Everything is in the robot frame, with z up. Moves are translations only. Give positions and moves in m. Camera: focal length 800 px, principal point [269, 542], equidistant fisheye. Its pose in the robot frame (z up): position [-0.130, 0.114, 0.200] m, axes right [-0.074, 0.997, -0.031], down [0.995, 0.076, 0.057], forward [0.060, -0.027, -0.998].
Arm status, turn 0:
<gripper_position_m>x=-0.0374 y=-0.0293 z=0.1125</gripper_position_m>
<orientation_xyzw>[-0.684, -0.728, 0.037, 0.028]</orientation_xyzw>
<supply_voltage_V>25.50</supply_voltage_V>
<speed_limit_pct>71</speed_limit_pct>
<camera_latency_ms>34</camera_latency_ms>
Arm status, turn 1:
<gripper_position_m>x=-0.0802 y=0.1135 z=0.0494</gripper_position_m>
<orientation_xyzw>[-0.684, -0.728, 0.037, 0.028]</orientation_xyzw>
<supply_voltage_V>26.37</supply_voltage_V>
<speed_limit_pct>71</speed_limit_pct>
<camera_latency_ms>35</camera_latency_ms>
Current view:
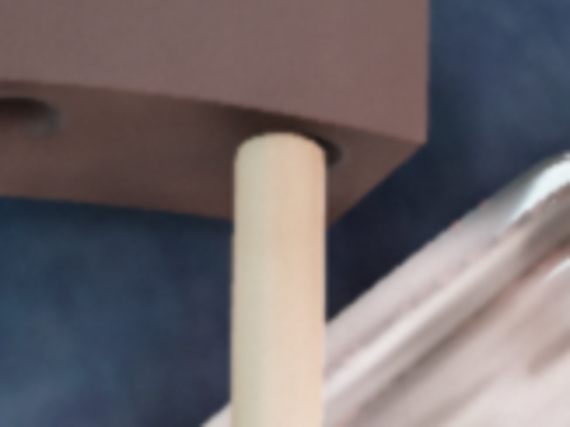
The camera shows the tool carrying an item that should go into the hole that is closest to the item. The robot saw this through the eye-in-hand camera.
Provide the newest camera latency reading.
35 ms
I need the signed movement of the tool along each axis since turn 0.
x=-0.0428 y=0.1428 z=-0.0631
